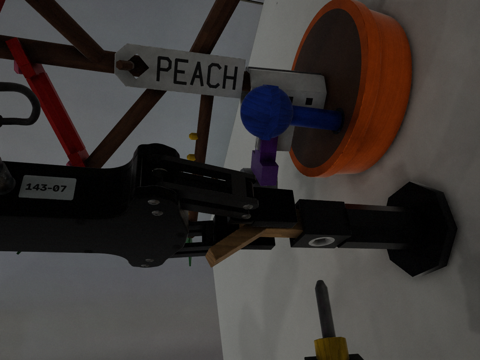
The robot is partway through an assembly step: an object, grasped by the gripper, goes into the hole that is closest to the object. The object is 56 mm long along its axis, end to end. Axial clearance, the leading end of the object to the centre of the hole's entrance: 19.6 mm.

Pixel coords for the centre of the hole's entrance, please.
(321, 241)
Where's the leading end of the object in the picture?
(319, 280)
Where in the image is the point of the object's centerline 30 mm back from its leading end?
(330, 343)
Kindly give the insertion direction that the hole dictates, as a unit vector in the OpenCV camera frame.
[-0.07, -0.87, 0.50]
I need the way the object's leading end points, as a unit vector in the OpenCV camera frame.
[-0.06, -0.86, 0.50]
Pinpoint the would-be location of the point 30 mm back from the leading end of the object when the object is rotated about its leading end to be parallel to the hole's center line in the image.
(330, 343)
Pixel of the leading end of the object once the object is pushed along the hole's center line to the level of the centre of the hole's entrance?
(313, 244)
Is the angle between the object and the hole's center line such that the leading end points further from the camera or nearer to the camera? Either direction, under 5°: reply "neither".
neither
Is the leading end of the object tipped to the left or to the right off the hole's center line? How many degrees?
Right, 1°
